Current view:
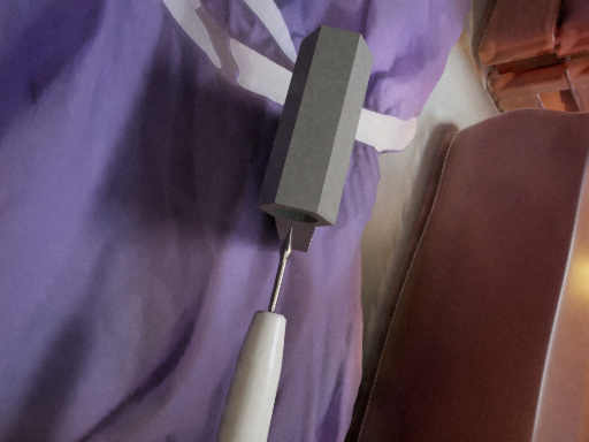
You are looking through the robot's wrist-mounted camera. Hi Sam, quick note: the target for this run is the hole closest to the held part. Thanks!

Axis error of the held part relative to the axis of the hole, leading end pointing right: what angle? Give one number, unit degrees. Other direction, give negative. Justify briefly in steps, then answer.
Leading end at (291, 226)
30 mm back along its center line: (259, 363)
If it were straight, that would be at (256, 362)
The difference has a component of 2.8 px right
At about 4.75 px/mm, that's 2.8 / 4.75 = 0.6 mm
Its back end leans asin(0.6 / 30) = 1° that way, so its leading end points left
=> -1

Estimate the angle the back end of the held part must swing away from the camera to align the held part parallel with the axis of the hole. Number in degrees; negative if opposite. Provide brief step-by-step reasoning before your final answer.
If it were straight, the held part would be seen about 79° from end-on
It's seen about 78° from end-on
Its back end leans 79 - 78 = 1° toward the camera, so its leading end points away from the camera
=> 1
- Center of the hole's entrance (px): (295, 215)
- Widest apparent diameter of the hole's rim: 46 px
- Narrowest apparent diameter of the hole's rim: 10 px
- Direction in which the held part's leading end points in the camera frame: [0.22, -0.95, 0.22]
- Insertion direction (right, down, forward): [0.24, -0.95, 0.20]
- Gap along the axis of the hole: 3.0 mm
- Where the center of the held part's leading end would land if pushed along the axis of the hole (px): (294, 214)
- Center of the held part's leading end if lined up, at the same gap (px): (292, 228)
